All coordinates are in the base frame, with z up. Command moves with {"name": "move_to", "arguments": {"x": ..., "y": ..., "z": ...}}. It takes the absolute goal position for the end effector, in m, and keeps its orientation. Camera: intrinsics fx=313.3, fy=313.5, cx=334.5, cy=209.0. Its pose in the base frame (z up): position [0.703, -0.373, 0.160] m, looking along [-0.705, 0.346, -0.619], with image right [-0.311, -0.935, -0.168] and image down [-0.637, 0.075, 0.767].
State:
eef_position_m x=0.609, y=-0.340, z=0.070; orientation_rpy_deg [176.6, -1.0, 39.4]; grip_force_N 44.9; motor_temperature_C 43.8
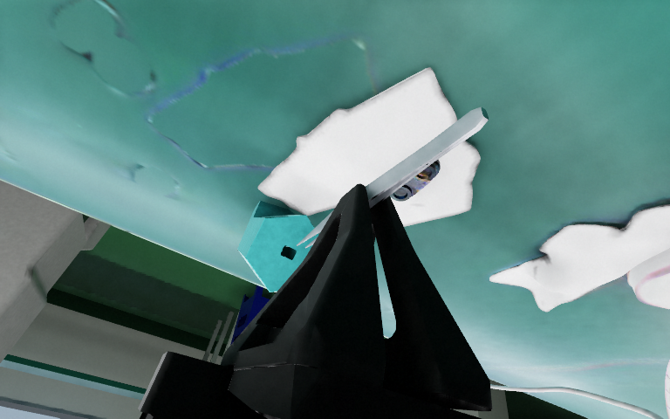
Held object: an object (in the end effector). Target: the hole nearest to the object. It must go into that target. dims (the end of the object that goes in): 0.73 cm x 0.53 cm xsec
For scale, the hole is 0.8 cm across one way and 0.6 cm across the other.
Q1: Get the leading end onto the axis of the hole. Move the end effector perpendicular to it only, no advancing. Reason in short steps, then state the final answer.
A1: Now at x=0.609, y=-0.340, z=0.070
Move by x=0.001, y=0.005, z=0.005
x: 0.609 + 0.001 = 0.610
y: -0.340 + 0.005 = -0.335
z: 0.070 + 0.005 = 0.075
Final answer: {"name": "move_to", "arguments": {"x": 0.610, "y": -0.335, "z": 0.075}}
